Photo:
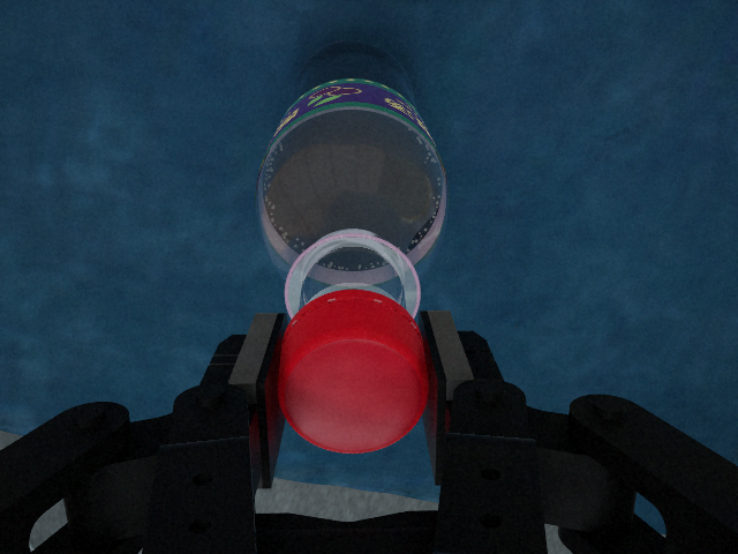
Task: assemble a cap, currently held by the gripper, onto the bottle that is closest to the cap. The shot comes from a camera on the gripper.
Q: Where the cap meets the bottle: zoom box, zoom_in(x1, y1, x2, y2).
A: zoom_in(200, 210, 420, 430)
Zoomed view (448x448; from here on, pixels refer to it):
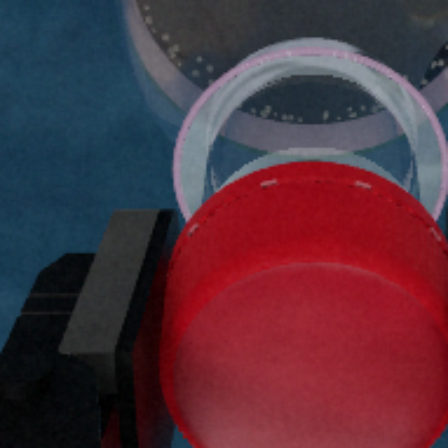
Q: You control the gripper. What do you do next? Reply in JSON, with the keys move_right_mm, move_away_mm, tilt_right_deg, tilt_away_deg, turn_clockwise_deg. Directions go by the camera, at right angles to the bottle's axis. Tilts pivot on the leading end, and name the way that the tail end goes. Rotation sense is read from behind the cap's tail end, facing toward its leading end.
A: {"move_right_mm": 0.0, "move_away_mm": -1.8, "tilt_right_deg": -1, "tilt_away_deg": 1, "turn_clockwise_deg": 0}
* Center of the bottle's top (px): [311, 247]
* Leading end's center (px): [311, 288]
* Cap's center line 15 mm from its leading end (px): [313, 370]
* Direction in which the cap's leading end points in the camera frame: [-0.03, -0.44, 0.90]
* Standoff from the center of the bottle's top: 5.3 mm
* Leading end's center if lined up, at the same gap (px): [311, 273]
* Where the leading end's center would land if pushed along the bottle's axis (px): [311, 261]
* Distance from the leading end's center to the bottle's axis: 1.8 mm
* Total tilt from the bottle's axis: 1 degree
